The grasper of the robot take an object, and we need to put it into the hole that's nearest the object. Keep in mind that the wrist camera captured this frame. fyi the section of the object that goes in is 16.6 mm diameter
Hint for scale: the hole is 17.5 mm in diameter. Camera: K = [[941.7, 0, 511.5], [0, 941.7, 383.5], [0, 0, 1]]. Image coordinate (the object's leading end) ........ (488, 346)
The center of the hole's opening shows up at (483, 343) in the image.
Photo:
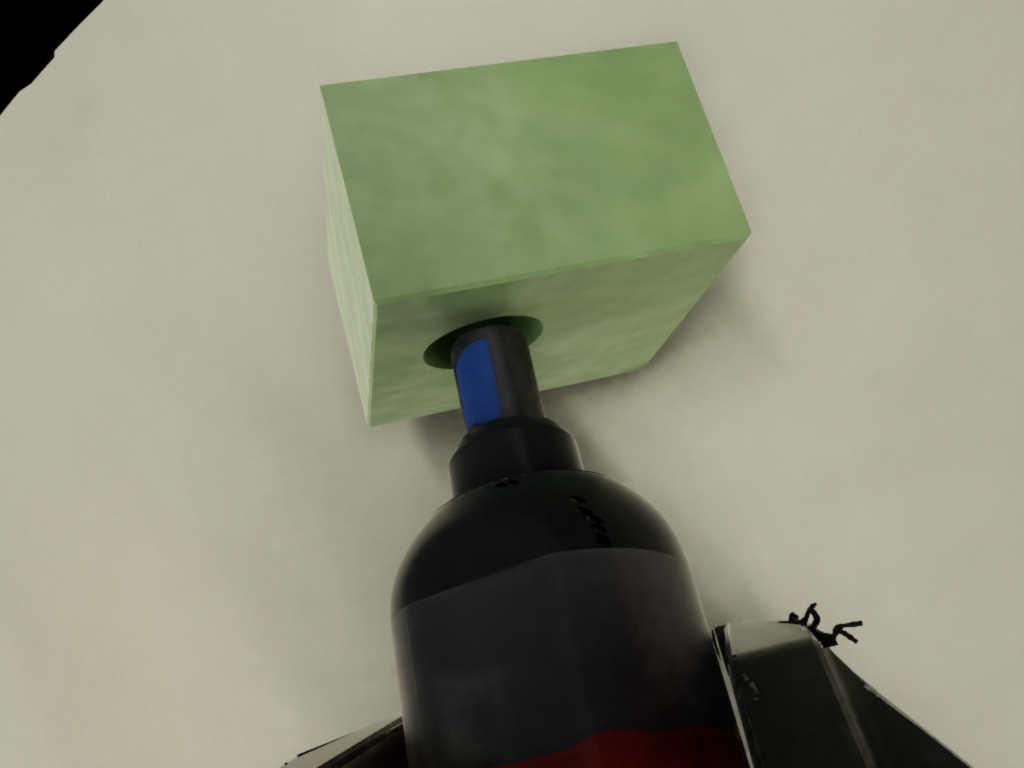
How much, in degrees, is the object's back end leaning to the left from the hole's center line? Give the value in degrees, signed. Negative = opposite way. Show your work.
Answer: Leading end at (488, 346)
50 mm back along its center line: (571, 732)
If it were straight, that would be at (598, 730)
The difference has a component of 25.7 px to the left
At about 8.88 px/mm, that's 25.7 / 8.88 = 2.9 mm
Its back end leans asin(2.9 / 50) = 3° that way, so its leading end points to the right
=> 3
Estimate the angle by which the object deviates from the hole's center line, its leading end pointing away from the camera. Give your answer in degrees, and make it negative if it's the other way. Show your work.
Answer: If it were straight, the object would be seen about 70° from end-on
It's seen about 58° from end-on
Its back end leans 70 - 58 = 12° nearer to the camera, so its leading end points further from the camera
=> 12
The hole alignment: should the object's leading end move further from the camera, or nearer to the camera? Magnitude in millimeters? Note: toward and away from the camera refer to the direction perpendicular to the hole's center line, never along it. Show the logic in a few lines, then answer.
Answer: Leading end at (488, 346), hole at (483, 343)
Gap along the axis ≈ 2.9 mm
Pushed straight in, it lands at (482, 326)
Its miss has a component of 16.8 px nearer to the camera
Scale that way ≈ 2.55 px/mm
Offset = 16.8 / 2.55 = 6.6 mm
=> 6.6 mm further
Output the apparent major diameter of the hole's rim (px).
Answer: 124
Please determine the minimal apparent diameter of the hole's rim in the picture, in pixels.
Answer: 43
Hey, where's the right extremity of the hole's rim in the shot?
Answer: (543, 326)
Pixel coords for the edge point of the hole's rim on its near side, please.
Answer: (477, 321)
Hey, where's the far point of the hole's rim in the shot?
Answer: (489, 362)
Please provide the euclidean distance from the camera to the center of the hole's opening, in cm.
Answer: 13.3 cm
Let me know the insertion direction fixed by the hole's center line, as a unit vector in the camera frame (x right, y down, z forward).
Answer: [-0.27, -0.92, 0.30]
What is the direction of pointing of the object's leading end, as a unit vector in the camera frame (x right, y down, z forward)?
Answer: [-0.19, -0.85, 0.49]
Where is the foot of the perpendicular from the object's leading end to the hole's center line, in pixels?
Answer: (489, 362)
